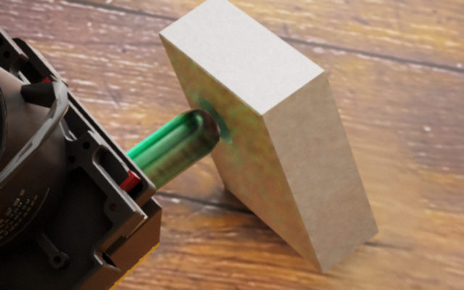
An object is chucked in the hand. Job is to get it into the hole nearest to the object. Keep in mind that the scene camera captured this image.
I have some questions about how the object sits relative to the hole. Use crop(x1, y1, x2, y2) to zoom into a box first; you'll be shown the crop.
crop(120, 60, 240, 180)
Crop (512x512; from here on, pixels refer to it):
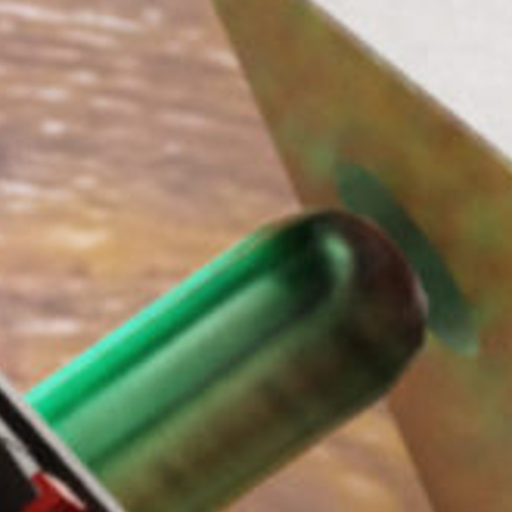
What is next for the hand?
It's lined up and straight, so guide it straight in.
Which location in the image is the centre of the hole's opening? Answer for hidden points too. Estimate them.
(405,258)
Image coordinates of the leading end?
(395,259)
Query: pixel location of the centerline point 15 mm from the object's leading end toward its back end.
(262,355)
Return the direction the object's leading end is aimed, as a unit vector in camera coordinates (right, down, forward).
[0.78, -0.57, 0.26]
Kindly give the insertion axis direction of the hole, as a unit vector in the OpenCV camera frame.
[0.79, -0.56, 0.24]
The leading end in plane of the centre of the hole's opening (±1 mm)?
Yes
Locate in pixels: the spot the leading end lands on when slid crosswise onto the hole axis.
(400,262)
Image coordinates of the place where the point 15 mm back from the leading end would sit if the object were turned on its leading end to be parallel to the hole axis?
(260,354)
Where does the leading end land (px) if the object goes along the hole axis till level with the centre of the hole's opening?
(401,255)
